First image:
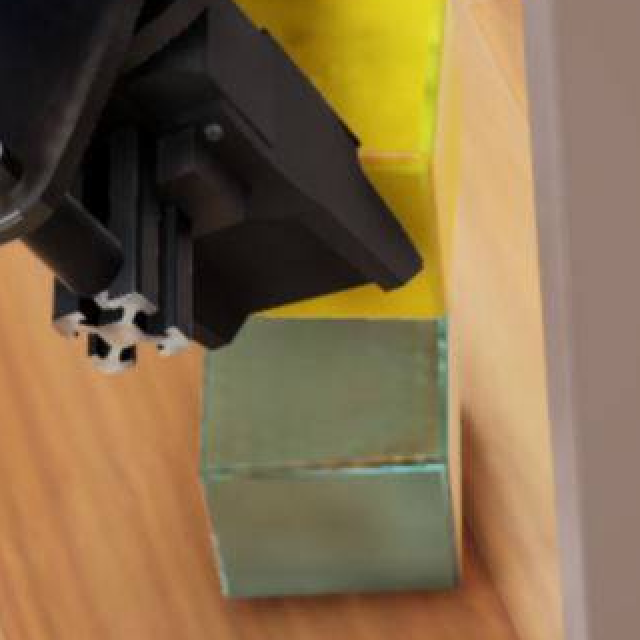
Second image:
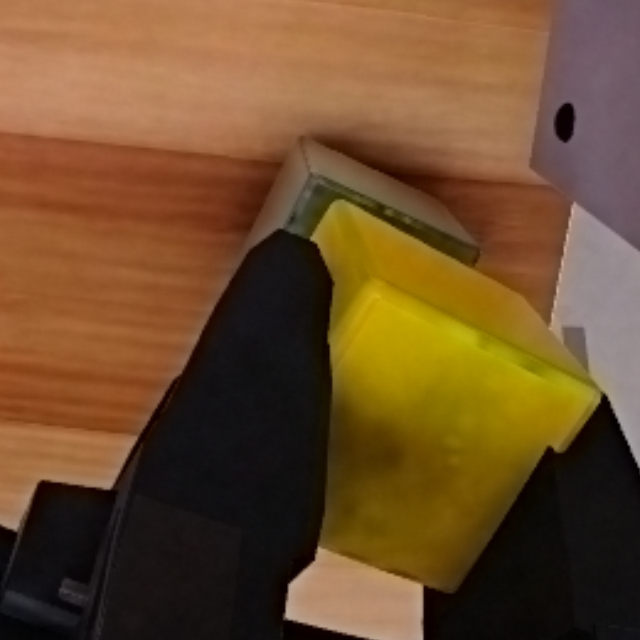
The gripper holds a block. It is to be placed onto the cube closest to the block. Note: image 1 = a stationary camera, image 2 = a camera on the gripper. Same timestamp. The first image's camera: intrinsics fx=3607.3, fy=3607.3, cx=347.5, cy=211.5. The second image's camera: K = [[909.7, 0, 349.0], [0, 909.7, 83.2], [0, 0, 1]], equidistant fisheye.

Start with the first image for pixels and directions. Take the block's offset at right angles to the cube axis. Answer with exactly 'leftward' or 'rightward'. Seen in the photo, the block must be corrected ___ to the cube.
leftward
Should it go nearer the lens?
Yes
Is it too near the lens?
No
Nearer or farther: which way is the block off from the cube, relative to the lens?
Farther
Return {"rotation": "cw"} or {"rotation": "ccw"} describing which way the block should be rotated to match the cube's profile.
{"rotation": "ccw"}
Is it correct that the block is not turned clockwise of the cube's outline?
No
